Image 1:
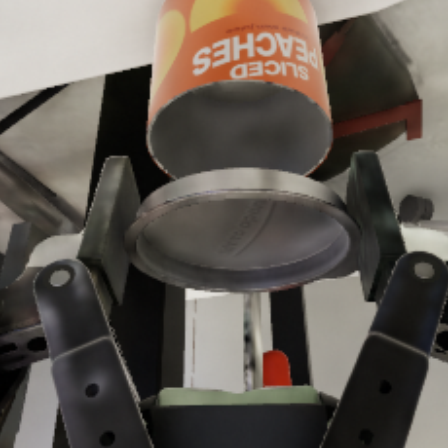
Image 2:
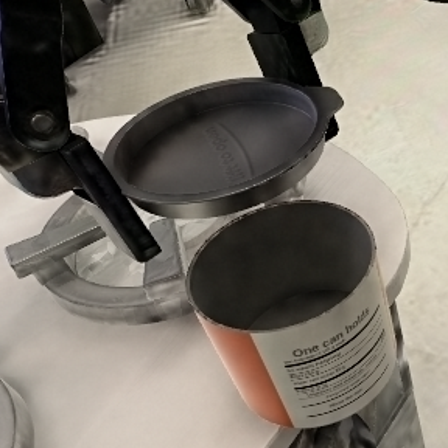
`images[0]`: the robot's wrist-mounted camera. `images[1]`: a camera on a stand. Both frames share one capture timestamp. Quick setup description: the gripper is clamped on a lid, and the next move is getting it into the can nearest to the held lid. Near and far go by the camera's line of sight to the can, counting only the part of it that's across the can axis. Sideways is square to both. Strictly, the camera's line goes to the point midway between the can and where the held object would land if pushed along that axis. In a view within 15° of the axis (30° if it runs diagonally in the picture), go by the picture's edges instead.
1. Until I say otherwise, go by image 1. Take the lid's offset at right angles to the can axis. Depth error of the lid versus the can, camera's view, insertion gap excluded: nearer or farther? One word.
nearer
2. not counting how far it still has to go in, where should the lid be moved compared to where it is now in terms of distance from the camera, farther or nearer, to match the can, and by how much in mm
farther, 10.9 mm
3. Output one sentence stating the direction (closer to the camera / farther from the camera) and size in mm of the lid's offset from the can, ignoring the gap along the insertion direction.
The lid is 10.9 mm closer to the camera.
